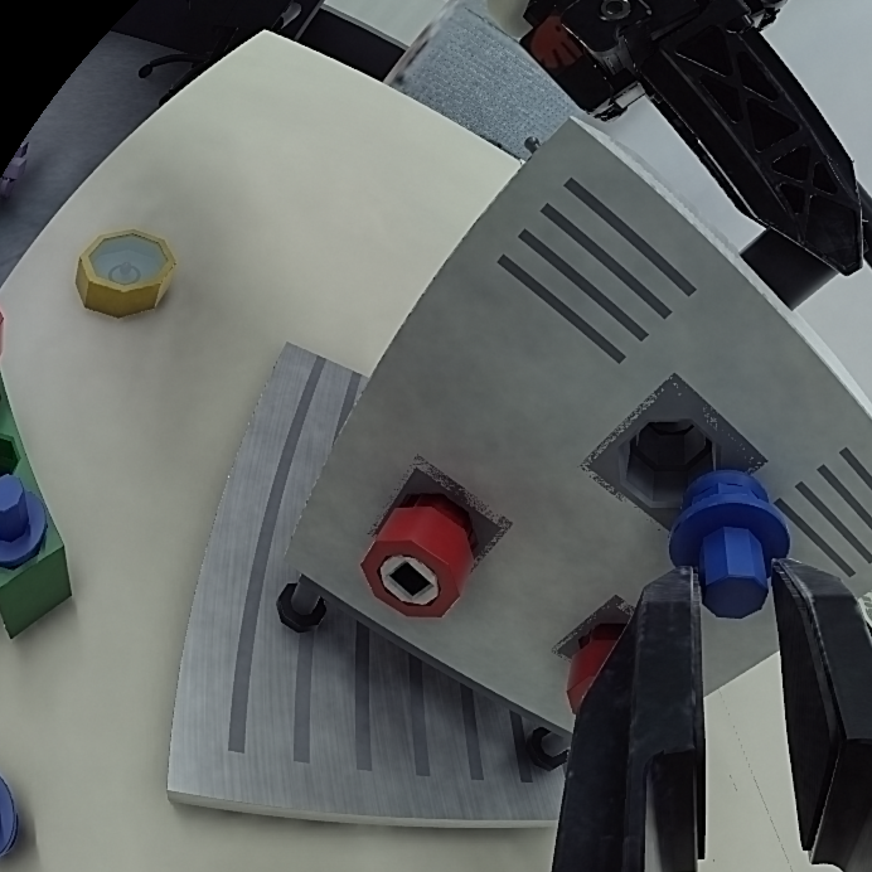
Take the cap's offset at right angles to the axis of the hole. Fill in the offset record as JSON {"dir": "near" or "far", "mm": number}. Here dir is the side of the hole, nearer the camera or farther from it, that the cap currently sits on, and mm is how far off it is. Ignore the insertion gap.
{"dir": "far", "mm": 8.1}

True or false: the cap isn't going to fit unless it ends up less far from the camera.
True

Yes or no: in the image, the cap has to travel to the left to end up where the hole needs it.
Yes

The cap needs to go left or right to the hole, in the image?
Left

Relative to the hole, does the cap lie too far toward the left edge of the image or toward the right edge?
It lies too far toward the right edge.

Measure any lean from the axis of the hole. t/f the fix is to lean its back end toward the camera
true
